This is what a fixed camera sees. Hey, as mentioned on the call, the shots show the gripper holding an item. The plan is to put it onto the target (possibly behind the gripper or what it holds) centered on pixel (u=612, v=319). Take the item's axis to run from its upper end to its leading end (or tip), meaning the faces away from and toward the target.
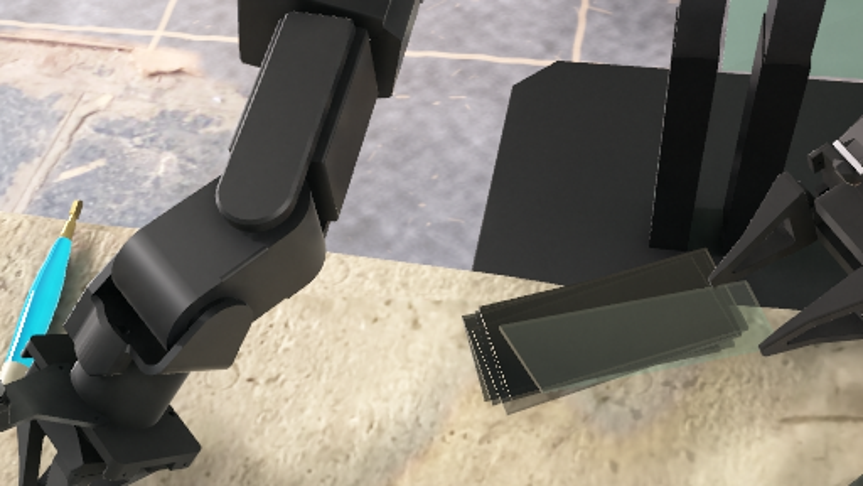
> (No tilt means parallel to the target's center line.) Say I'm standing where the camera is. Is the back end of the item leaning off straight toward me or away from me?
Away
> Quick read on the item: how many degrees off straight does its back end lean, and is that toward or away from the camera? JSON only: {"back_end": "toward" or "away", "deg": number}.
{"back_end": "away", "deg": 4}
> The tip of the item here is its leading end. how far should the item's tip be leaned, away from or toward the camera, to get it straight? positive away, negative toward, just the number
+4°
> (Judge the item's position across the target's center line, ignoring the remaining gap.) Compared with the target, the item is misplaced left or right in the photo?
Right
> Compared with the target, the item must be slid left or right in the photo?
Left
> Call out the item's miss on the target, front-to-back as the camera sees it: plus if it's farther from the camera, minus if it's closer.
-19.9 mm
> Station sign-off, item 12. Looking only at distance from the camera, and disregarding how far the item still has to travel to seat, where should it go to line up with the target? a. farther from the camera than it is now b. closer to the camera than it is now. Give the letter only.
a
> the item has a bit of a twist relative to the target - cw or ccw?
cw
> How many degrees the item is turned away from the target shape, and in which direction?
2° clockwise
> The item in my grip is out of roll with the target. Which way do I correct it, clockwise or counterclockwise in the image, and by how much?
Counterclockwise, by 2°.
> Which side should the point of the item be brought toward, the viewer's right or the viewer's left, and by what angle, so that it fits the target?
The viewer's right, 6°
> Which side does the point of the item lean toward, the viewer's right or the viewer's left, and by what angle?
The viewer's left, 6°
